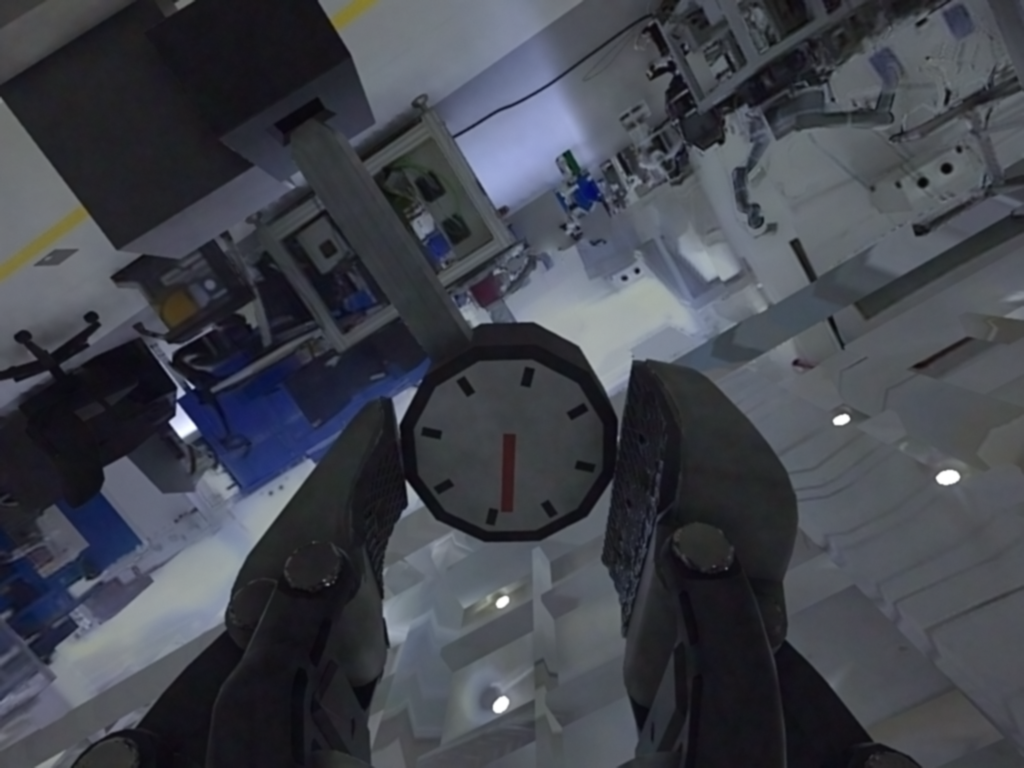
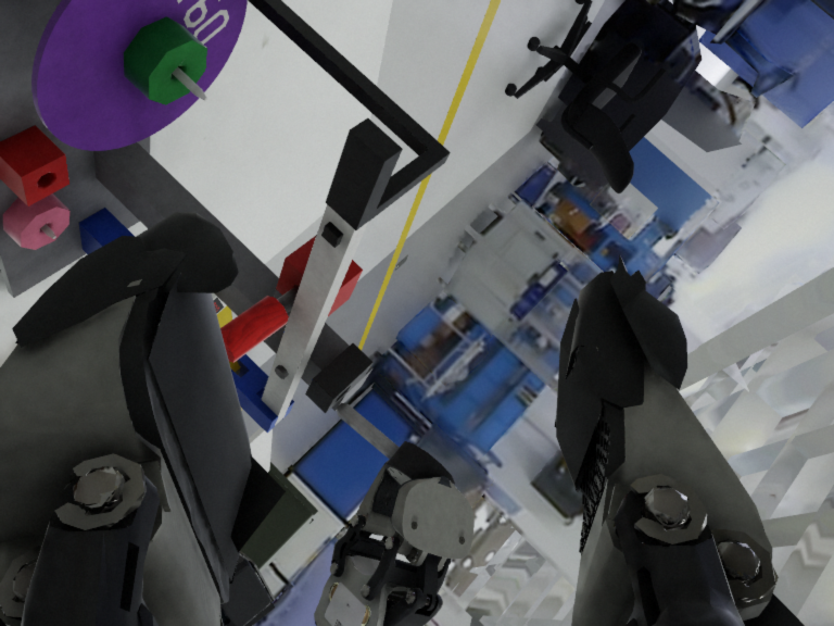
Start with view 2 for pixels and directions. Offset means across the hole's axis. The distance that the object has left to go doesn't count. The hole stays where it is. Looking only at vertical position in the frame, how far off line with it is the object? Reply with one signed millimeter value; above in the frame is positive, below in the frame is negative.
-8.3 mm

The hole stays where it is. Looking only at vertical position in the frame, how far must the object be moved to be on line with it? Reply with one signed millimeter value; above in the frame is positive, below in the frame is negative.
+8.3 mm

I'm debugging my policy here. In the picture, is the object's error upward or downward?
Downward

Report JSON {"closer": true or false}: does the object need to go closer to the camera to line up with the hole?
{"closer": false}

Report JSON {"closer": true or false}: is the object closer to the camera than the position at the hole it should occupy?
{"closer": true}

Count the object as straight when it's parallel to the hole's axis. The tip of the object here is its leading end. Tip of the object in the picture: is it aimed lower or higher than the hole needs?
lower

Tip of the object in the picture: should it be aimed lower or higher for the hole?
higher
